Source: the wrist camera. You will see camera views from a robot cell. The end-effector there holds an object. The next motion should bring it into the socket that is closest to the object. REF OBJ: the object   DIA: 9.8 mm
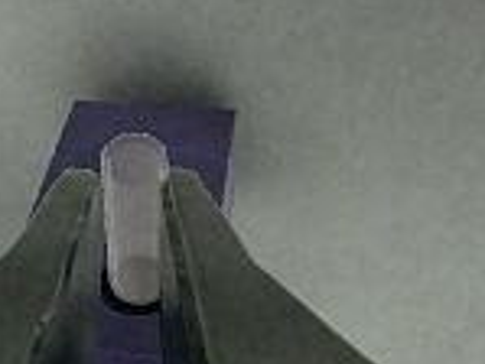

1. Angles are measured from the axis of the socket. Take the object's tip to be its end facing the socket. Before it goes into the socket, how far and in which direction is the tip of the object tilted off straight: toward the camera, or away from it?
19.3° away from the camera
